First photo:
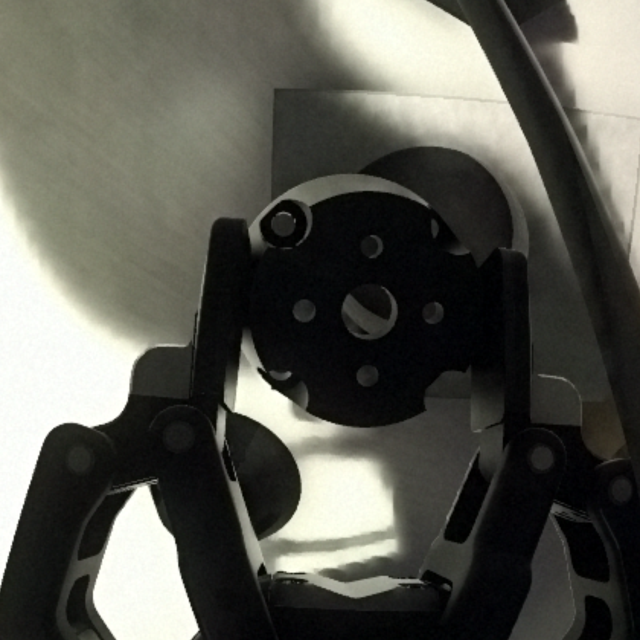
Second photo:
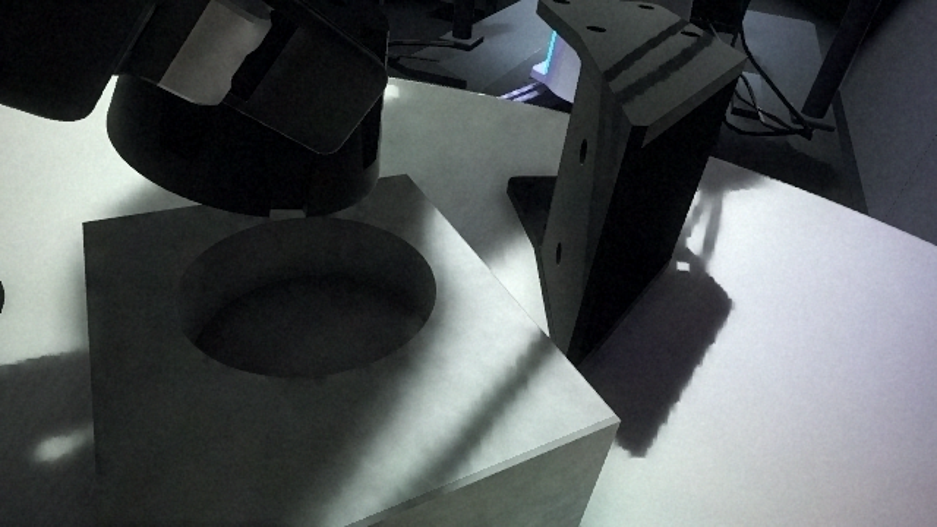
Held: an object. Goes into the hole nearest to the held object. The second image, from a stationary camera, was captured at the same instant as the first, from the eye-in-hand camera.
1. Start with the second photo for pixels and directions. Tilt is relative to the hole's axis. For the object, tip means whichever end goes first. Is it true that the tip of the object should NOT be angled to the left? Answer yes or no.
yes

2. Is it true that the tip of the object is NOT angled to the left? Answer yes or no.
no

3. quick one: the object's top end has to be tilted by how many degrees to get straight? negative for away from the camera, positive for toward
-5°

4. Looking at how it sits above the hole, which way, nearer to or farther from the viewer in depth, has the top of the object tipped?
Toward the viewer

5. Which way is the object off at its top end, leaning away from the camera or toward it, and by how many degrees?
Toward the camera, 5°

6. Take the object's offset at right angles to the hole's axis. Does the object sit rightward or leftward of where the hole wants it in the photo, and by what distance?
Leftward, 10.5 mm

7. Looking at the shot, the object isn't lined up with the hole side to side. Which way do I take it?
Right

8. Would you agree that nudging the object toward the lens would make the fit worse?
No
